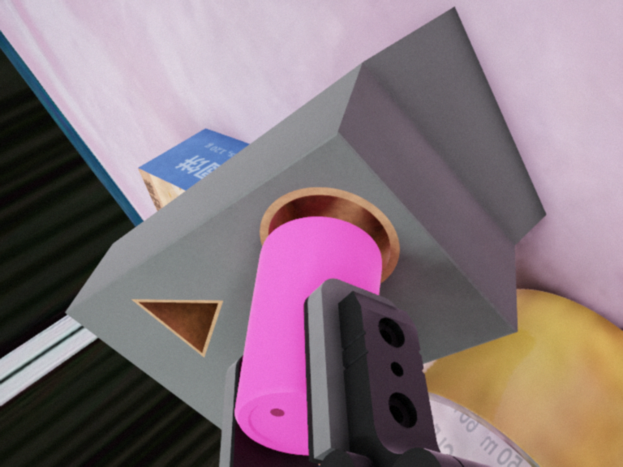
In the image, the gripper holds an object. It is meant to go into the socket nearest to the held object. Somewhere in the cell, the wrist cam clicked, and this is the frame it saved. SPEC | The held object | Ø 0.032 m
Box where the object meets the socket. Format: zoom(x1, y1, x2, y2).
zoom(150, 130, 480, 460)
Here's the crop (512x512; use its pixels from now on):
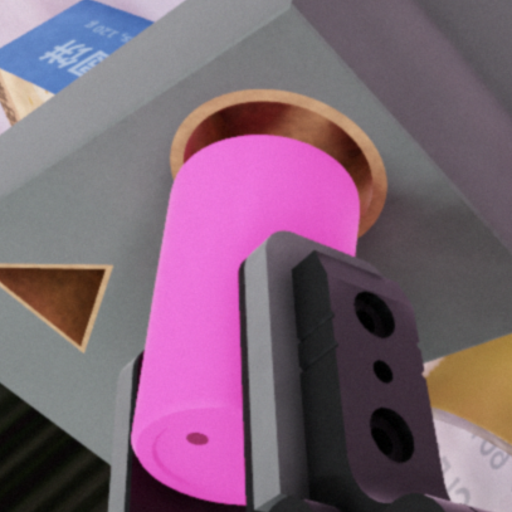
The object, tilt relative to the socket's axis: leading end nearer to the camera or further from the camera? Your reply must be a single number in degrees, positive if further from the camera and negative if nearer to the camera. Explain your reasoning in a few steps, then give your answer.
If it were straight, the object would be seen about 45° from end-on
It's seen about 47° from end-on
Its rear end leans 47 - 45 = 2° further from the camera, so its leading end points nearer to the camera
Final answer: -2
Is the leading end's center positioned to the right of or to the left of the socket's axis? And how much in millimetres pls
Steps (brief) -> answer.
Leading end at [264, 204], socket at [276, 178]
Gap along the axis ≈ 5.2 mm
Pushed straight in, it lands at [271, 183]
Its miss has a component of 3.6 px to the left
Scale that way ≈ 5.81 px/mm
Offset = 3.6 / 5.81 = 0.6 mm
Final answer: Left, 0.6 mm
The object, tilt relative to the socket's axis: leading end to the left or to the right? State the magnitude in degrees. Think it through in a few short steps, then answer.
Leading end at [264, 204]
30 mm back along its center line: [248, 352]
If it were straight, that would be at [222, 343]
The difference has a component of 27.6 px to the right
At about 6.86 px/mm, that's 27.6 / 6.86 = 4.0 mm
Its rear end leans asin(4.0 / 30) = 8° that way, so its leading end points to the left
Final answer: Left, 8 degrees
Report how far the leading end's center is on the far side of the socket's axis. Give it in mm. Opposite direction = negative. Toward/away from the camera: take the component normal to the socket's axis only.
1.6
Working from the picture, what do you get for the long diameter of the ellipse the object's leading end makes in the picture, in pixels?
188 px
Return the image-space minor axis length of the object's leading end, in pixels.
129 px
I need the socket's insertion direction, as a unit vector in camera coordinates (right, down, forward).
[0.22, -0.64, 0.73]
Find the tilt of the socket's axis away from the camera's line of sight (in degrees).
43 degrees
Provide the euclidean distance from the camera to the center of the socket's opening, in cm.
16.4 cm
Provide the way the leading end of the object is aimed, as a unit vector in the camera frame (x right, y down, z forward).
[0.09, -0.69, 0.72]
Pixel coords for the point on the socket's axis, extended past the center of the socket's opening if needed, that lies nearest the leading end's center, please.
[270, 198]
